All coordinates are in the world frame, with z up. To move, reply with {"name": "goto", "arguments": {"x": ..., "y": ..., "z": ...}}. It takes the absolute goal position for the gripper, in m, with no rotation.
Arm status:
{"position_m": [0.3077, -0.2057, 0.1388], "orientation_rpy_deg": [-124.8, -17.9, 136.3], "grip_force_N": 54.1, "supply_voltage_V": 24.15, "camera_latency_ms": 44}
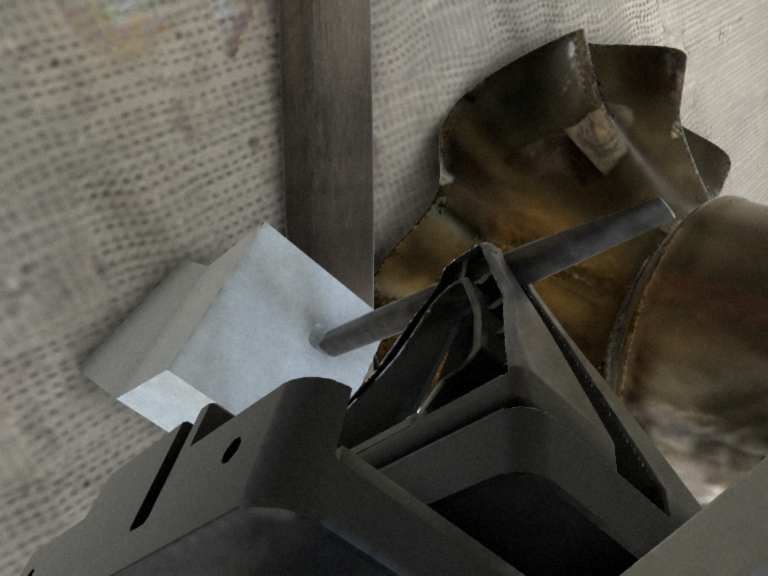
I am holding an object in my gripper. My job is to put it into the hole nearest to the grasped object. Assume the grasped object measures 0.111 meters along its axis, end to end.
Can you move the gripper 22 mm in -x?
{"name": "goto", "arguments": {"x": 0.2857, "y": -0.2057, "z": 0.1388}}
